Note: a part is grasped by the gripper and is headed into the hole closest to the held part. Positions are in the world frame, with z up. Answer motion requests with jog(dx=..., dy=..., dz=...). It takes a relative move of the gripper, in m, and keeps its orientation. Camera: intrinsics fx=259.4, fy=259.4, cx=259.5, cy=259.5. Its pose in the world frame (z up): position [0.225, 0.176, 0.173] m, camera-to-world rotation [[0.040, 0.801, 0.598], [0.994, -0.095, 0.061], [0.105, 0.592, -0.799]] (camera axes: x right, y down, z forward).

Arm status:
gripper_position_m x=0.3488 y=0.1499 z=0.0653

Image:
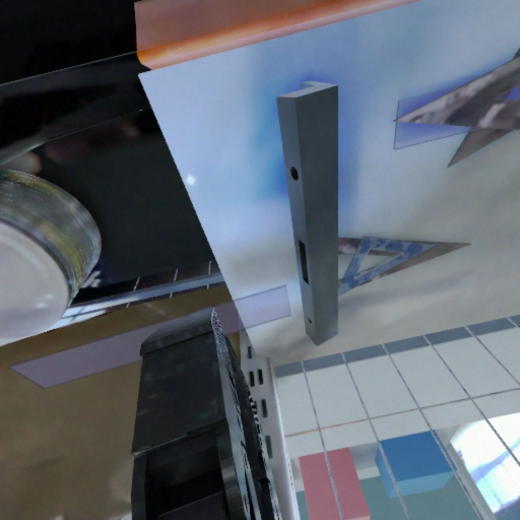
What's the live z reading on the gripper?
0.0653 m

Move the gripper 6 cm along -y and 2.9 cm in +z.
jog(dx=0.0000, dy=-0.0600, dz=0.0290)
